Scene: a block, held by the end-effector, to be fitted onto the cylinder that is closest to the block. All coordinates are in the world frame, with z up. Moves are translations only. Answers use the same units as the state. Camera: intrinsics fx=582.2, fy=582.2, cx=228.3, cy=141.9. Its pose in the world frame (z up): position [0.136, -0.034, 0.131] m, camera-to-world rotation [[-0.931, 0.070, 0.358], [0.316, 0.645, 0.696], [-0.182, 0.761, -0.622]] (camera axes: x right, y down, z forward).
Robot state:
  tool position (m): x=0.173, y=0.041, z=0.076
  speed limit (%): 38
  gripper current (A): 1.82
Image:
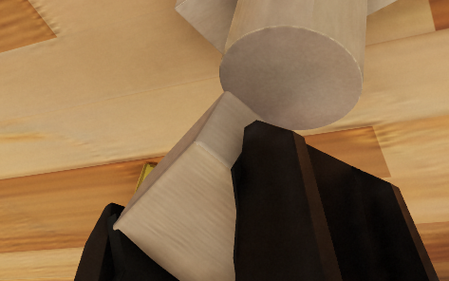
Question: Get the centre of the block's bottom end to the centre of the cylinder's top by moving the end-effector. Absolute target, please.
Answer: x=0.169, y=0.040, z=0.050
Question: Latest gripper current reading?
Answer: 1.82 A
